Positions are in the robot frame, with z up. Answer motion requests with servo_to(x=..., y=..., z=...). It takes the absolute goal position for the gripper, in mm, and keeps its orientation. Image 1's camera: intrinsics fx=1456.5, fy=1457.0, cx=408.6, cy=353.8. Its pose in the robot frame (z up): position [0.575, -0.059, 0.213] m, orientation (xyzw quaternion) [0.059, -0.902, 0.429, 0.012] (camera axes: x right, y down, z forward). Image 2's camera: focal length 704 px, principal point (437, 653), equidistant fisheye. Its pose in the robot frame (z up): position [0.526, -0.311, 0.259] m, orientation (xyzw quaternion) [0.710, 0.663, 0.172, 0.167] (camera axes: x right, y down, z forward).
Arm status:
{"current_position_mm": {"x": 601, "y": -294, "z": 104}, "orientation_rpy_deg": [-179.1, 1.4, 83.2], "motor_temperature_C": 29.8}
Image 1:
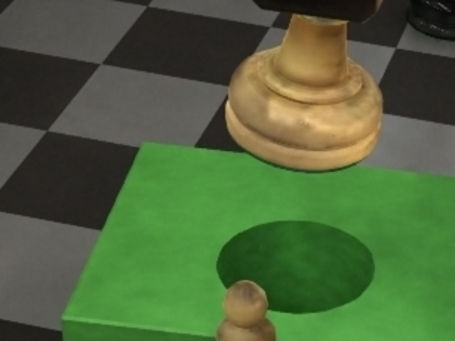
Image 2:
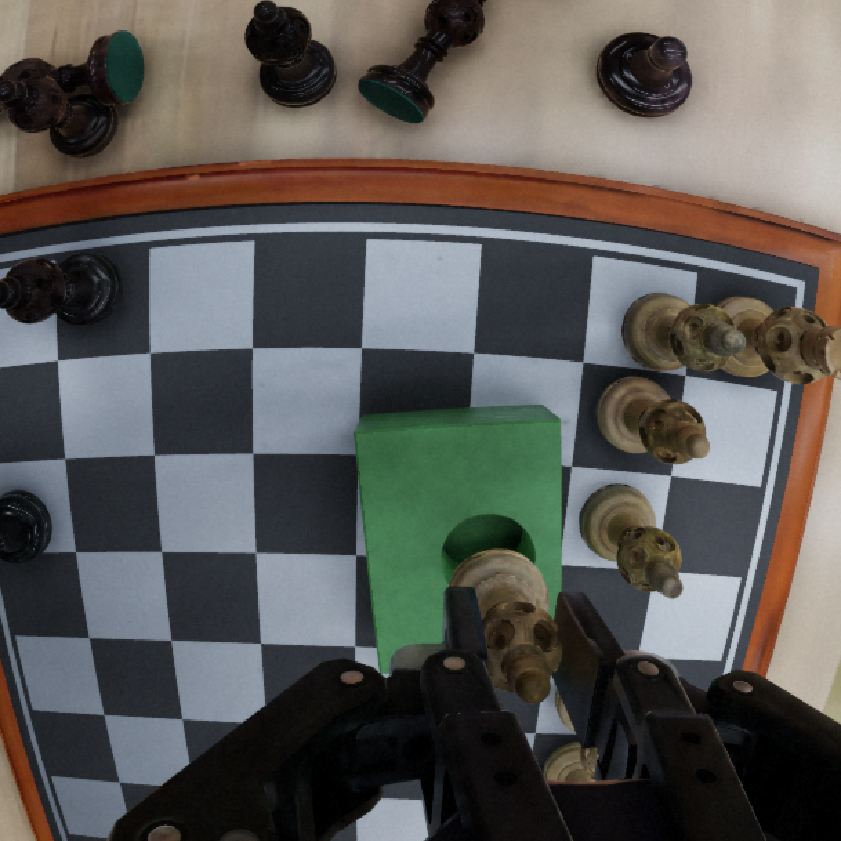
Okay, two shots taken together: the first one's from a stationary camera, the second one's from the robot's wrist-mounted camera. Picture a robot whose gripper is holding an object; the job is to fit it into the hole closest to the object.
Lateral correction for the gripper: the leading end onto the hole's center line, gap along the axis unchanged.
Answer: servo_to(x=601, y=-293, z=104)
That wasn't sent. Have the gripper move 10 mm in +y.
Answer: servo_to(x=601, y=-284, z=104)
